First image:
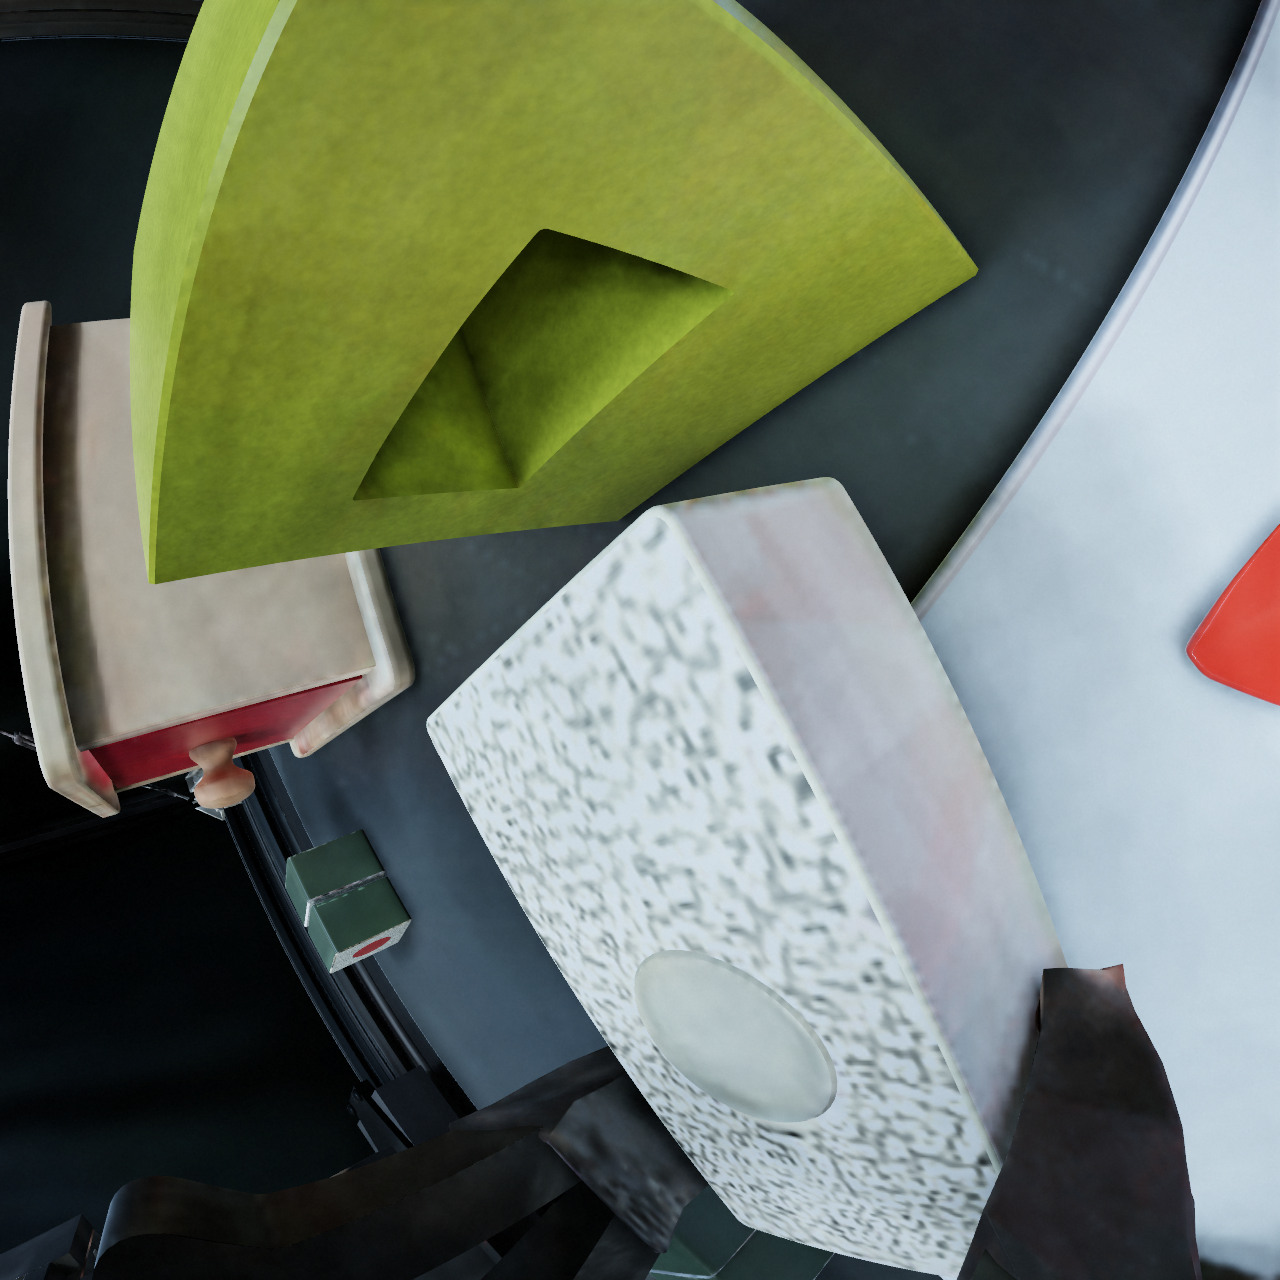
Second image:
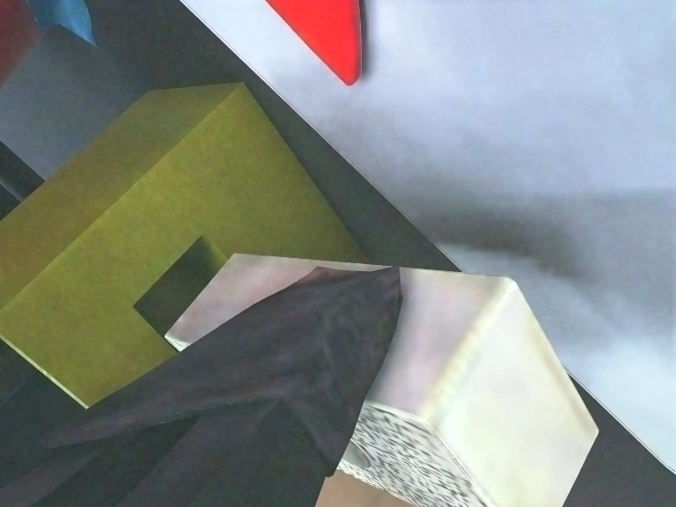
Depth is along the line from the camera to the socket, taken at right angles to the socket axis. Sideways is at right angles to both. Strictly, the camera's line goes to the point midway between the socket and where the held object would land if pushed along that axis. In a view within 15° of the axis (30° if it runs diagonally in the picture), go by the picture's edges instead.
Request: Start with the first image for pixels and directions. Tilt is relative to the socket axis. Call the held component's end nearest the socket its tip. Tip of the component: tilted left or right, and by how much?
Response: Left by 7°
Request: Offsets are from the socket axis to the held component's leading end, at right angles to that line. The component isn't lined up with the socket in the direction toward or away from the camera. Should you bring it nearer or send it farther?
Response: Farther
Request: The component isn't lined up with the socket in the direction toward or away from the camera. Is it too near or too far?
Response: Too near
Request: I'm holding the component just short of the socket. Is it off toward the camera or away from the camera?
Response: It's off toward the camera.
